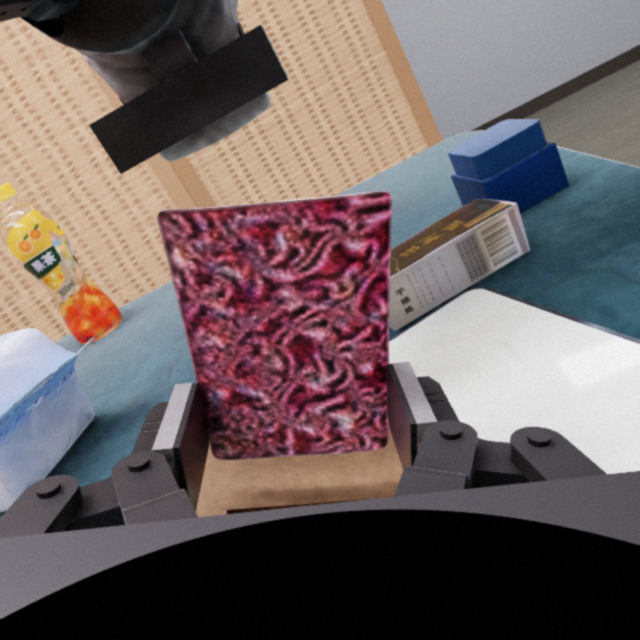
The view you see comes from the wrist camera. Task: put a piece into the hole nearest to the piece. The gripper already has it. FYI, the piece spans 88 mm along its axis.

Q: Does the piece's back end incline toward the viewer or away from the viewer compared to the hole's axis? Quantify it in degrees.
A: toward, 1°

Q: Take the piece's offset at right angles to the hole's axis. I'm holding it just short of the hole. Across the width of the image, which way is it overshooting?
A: To the left.

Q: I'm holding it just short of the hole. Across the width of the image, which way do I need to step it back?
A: To the right.

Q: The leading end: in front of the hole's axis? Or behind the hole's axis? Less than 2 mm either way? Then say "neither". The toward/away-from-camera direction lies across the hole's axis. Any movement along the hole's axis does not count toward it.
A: behind

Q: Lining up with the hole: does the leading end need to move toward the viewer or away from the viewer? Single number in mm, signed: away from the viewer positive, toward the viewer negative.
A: -14
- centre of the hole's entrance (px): (323, 511)
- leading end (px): (301, 454)
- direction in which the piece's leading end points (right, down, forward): [0.06, 0.82, 0.58]
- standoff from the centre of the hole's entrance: 11 mm
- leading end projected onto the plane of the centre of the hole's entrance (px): (303, 477)
